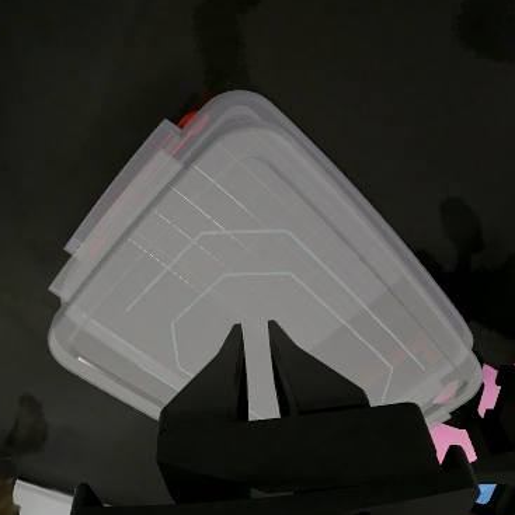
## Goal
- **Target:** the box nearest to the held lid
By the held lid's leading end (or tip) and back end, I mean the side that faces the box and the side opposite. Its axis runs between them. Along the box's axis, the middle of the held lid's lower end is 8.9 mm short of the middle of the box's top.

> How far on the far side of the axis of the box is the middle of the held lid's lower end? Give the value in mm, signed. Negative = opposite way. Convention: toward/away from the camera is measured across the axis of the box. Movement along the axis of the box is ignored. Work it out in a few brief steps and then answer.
Leading end at (288, 357), box at (284, 328)
Gap along the axis ≈ 8.9 mm
Pushed straight on, it lands at (286, 346)
Its miss has a component of 18.5 px farther from the camera
Scale that way ≈ 1.62 px/mm
Offset = 18.5 / 1.62 = 11.4 mm
Answer: 11.4

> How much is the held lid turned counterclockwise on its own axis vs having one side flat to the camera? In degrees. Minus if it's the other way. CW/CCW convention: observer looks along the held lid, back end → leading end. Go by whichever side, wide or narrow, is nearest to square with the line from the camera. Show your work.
Across its leading end, its midline runs from (192, 427) to (409, 267)
Square to the camera, that would run from (147, 382) to (428, 332)
So it's rolled about 34° counterclockwise
Answer: 34

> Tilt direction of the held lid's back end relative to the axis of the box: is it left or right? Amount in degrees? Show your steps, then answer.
Leading end at (288, 357)
10 mm back along its center line: (290, 372)
If it were straight, that would be at (290, 371)
The difference has a component of 0.3 px right
At about 2.13 px/mm, that's 0.3 / 2.13 = 0.1 mm
Its back end leans asin(0.1 / 10) = 1° that way, so its leading end points left
Answer: 1° right

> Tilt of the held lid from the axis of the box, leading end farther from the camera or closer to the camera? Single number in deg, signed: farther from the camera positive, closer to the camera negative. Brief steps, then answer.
If it were straight, the held lid would be seen about 40° from end-on
It's seen about 44° from end-on
Its back end leans 44 - 40 = 4° farther from the camera, so its leading end points closer to the camera
Answer: -4

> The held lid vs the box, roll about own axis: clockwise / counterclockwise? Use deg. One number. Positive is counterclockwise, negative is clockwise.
-1

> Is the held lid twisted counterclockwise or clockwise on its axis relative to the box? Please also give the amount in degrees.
1° clockwise

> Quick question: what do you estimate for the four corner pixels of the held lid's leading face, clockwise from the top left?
(249, 95), (487, 373), (303, 484), (38, 337)

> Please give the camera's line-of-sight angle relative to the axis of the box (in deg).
36
